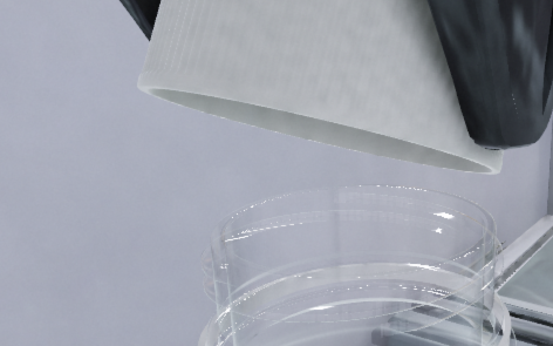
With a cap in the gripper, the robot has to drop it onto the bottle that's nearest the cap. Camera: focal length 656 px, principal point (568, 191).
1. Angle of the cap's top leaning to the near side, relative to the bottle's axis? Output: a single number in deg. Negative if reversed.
-17
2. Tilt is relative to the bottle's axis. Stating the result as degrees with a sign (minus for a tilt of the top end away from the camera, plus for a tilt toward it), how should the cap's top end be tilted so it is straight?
+17°
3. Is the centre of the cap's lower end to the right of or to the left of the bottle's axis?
left
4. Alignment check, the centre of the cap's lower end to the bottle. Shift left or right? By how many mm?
right, 3.1 mm
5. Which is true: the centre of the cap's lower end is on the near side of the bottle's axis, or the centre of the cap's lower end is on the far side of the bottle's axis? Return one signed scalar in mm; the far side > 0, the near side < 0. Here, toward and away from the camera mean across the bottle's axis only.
-3.5
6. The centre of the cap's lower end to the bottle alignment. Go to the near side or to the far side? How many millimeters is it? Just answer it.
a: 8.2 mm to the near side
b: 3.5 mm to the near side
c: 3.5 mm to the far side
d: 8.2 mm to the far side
c
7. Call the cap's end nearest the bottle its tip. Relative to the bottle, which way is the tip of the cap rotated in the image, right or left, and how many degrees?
Left, 14 degrees
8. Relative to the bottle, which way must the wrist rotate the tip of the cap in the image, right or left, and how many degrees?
Right, 14 degrees
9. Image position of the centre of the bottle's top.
(361, 222)
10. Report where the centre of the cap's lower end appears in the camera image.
(334, 136)
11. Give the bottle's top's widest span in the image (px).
285 px
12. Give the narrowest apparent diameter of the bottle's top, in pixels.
93 px
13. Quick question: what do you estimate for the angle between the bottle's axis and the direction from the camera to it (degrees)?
70 degrees
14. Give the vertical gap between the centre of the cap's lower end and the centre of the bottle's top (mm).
12.9 mm
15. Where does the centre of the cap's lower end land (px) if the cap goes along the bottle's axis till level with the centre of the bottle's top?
(337, 232)
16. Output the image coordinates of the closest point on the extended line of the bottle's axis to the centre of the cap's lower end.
(359, 130)
